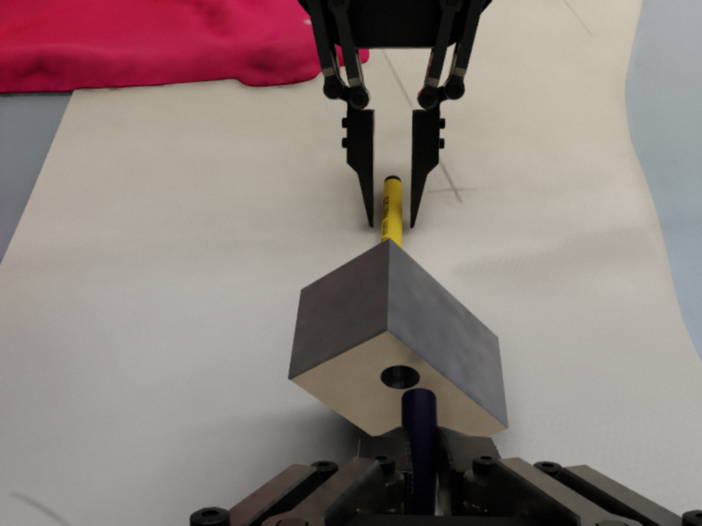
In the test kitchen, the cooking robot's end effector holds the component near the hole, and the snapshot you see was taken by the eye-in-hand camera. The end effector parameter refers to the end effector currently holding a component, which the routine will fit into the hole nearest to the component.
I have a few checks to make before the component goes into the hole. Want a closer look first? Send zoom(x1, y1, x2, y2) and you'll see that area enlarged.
zoom(320, 326, 520, 526)
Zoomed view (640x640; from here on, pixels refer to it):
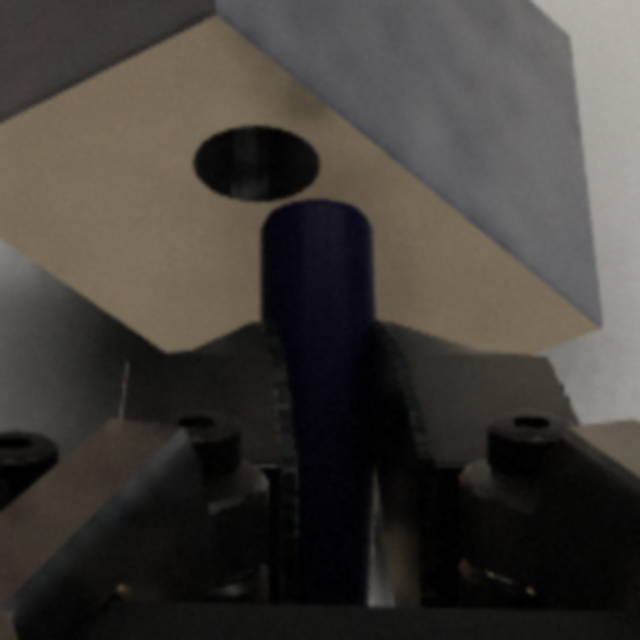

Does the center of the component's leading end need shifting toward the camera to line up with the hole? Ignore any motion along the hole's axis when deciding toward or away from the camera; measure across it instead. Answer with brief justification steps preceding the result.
Leading end at [316, 222], hole at [256, 164]
Gap along the axis ≈ 9.7 mm
Pushed straight in, it lands at [315, 143]
Its miss has a component of 21.9 px toward the camera
Scale that way ≈ 5.88 px/mm
Offset = 21.9 / 5.88 = 3.7 mm
Answer: no

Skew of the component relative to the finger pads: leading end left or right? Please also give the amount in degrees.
right, 1°

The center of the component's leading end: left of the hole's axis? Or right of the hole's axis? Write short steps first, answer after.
Leading end at [316, 222], hole at [256, 164]
Gap along the axis ≈ 9.7 mm
Pushed straight in, it lands at [315, 143]
Its miss has a component of 59.3 px right
Scale that way ≈ 9.74 px/mm
Offset = 59.3 / 9.74 = 6.1 mm
Answer: right

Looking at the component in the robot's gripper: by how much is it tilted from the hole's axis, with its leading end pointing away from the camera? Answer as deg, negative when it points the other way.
-9

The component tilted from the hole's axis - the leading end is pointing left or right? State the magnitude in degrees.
0°

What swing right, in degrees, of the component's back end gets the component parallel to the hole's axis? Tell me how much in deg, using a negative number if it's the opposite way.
0

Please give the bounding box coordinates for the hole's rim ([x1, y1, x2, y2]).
[193, 126, 320, 202]

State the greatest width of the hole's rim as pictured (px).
126 px

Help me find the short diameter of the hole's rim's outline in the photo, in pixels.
76 px

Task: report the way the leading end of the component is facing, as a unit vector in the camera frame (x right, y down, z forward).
[0.04, -0.80, 0.60]

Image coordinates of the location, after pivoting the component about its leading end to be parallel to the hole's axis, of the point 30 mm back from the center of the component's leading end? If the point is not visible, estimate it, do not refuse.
[320, 500]
